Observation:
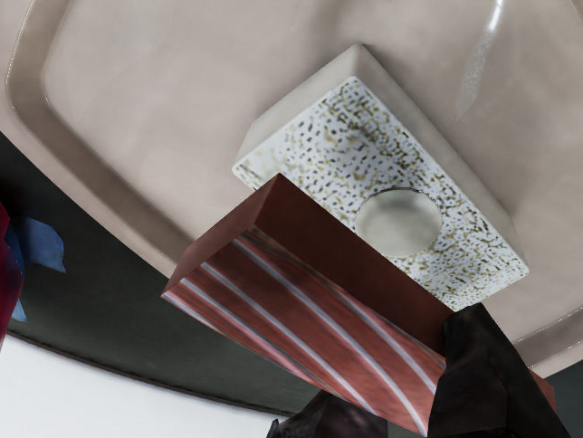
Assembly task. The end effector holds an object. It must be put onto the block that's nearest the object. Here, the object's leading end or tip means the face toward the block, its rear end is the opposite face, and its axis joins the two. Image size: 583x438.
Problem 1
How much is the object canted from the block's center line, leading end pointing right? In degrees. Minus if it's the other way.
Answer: 5

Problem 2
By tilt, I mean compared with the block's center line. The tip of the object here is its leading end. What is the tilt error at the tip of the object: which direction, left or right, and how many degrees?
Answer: Right, 5°

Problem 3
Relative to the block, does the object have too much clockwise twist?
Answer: No.

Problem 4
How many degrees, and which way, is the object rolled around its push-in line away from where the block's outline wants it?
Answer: 3° counterclockwise.

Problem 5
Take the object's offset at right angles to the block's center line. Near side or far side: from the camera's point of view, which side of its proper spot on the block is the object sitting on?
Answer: Near side

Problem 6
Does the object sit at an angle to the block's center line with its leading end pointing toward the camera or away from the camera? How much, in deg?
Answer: Toward, 5°
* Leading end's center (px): (401, 335)
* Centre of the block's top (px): (396, 230)
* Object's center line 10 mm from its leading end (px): (399, 384)
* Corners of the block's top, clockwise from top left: (229, 172), (355, 69), (532, 276), (422, 332)
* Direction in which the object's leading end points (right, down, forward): [0.04, -0.68, 0.73]
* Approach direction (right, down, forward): [-0.04, -0.61, 0.79]
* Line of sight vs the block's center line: 40°
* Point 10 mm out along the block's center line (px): (397, 260)
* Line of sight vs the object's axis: 58°
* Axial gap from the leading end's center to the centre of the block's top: 32 mm
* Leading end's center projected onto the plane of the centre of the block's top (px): (395, 222)
